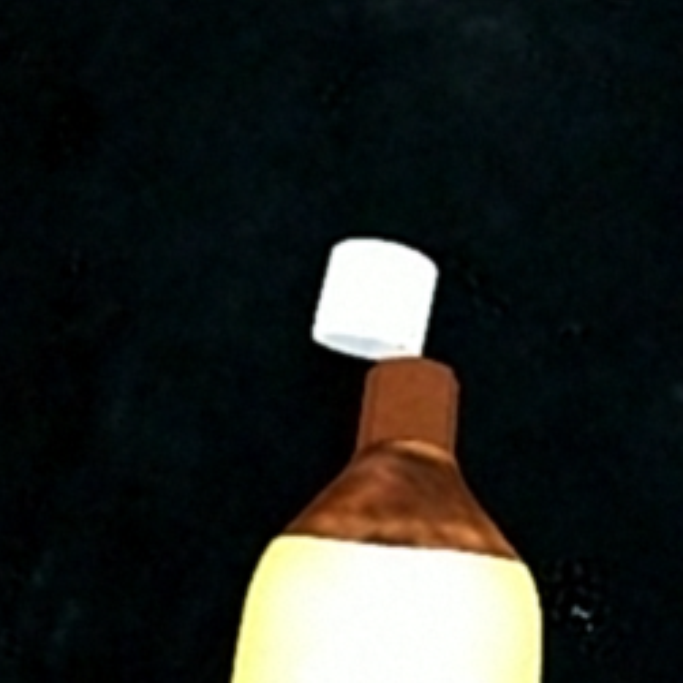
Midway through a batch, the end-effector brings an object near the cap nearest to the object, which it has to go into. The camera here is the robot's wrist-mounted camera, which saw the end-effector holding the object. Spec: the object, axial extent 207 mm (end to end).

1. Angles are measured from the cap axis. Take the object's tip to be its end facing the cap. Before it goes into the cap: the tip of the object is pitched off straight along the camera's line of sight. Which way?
Away from the lens
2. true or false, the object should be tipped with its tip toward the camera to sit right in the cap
true
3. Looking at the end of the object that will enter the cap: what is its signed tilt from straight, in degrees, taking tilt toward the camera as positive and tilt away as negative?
-20°
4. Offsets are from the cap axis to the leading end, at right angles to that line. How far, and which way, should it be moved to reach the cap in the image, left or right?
14 mm left
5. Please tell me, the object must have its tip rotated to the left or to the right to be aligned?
To the right.
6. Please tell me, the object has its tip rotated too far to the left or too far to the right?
Too far to the left.
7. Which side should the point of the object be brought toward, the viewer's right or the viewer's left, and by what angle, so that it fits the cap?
The viewer's right, 4°
